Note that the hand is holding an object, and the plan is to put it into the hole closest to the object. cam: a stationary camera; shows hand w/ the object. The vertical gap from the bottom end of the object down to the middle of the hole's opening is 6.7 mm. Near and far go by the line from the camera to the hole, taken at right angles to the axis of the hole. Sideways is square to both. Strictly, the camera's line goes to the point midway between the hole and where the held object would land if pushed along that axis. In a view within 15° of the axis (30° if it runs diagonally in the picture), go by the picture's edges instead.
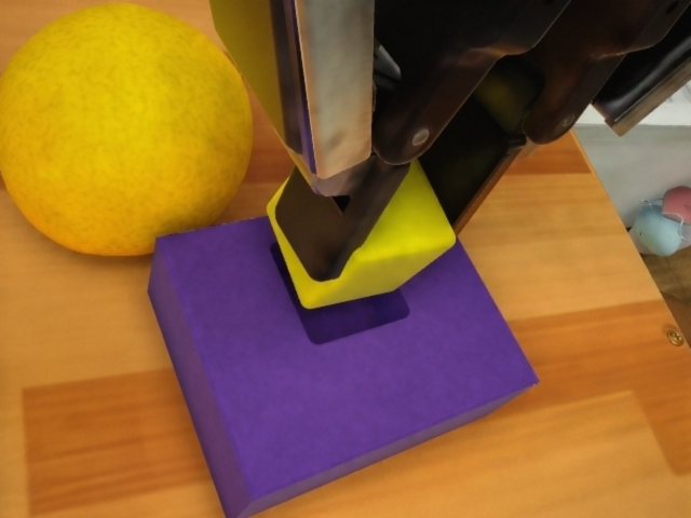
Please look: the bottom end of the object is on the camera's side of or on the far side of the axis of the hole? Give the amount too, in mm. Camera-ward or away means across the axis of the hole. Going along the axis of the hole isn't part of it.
far side, 1.4 mm

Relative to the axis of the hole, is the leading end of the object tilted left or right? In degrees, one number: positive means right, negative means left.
-9.7

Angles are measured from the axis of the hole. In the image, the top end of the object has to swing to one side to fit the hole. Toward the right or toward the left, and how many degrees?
Toward the left, 9.7°

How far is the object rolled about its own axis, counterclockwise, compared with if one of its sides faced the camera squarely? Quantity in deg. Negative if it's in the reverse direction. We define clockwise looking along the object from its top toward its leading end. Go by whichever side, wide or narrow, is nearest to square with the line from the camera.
-28.7

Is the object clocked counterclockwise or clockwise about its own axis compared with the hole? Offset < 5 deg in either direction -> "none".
none

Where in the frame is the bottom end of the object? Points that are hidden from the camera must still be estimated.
[329, 250]

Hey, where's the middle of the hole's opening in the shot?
[340, 280]

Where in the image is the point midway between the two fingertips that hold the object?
[364, 239]

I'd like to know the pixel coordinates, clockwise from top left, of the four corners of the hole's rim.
[266, 243], [365, 222], [413, 315], [312, 347]

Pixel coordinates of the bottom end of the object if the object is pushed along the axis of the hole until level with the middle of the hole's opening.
[322, 263]
